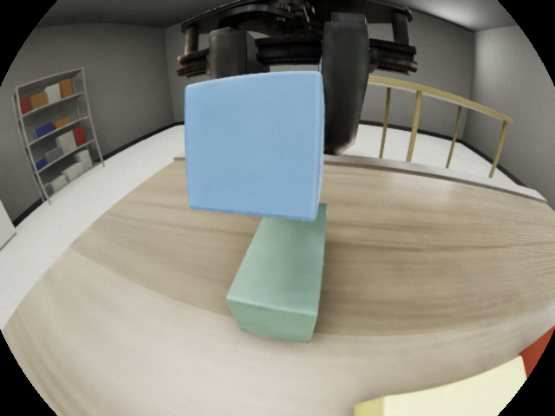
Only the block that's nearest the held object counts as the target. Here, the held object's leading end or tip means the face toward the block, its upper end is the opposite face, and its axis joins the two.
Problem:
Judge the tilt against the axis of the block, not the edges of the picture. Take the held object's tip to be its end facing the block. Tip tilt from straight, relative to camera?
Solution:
16° toward the camera.

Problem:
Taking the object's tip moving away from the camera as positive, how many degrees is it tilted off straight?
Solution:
-16°

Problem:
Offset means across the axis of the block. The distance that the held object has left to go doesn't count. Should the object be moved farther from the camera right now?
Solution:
No

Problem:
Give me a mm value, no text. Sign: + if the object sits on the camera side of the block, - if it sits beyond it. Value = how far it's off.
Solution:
-0.9

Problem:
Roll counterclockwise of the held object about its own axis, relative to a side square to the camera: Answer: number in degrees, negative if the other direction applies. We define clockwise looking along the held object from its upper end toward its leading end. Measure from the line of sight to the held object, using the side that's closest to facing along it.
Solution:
-13
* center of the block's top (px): (288, 240)
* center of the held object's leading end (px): (278, 185)
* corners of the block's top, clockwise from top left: (270, 197), (327, 202), (318, 315), (223, 298)
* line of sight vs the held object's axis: 78°
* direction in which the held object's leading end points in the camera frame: [-0.02, 0.95, 0.31]
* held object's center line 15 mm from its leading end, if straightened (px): (277, 142)
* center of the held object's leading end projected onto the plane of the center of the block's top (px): (280, 238)
